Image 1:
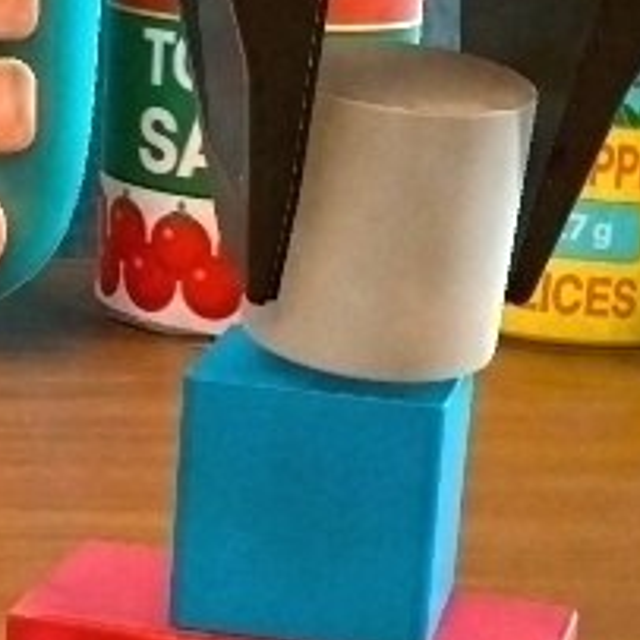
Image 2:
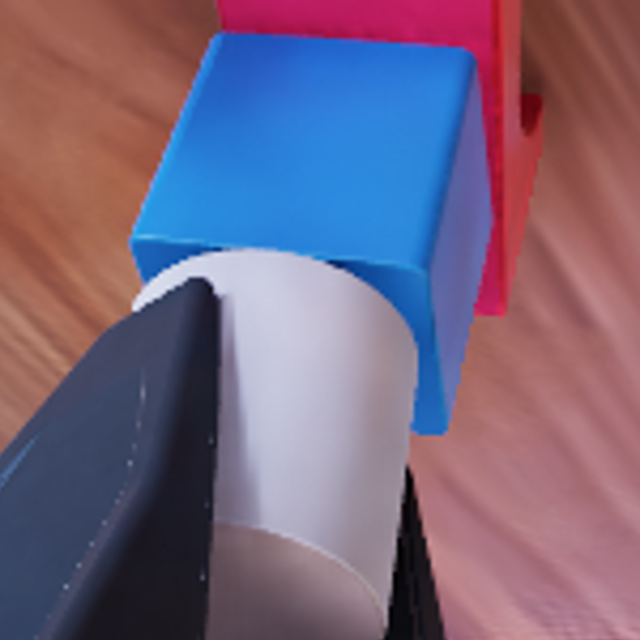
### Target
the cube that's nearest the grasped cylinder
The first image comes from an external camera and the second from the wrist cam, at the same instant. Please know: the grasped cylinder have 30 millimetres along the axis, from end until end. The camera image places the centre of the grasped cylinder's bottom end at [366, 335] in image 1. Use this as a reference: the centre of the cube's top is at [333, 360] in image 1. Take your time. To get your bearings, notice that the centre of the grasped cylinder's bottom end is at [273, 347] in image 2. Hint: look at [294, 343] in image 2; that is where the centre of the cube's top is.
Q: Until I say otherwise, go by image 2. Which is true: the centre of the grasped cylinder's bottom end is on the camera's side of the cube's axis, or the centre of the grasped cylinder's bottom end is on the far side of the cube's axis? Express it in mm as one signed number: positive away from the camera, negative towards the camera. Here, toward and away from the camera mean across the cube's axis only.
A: -2.9
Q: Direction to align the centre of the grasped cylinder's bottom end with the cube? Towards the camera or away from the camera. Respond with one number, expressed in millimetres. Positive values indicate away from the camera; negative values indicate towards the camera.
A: 2.9
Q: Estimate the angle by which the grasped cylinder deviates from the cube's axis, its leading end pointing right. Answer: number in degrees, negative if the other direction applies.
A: -5.1
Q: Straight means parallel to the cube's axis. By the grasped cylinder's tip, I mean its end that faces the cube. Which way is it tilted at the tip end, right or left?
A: left
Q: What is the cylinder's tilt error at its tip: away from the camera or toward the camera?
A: The tip is off by 6.1° away from the camera.
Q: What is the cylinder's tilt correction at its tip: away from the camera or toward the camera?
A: The tip needs 6.1° toward the camera.
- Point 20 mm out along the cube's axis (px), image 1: [348, 182]
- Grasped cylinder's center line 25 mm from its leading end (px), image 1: [398, 117]
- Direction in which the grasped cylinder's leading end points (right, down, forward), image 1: [-0.12, 0.90, 0.43]
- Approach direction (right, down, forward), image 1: [-0.07, 0.95, 0.31]
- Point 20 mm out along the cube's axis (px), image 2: [242, 513]
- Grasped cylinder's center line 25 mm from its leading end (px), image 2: [231, 563]
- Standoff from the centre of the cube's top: 3.1 mm
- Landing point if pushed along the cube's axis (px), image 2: [281, 322]
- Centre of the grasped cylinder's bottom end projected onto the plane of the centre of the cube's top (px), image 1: [364, 362]
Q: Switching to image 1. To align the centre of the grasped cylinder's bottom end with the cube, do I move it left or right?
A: Left
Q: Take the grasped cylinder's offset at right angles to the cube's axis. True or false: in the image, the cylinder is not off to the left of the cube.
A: True
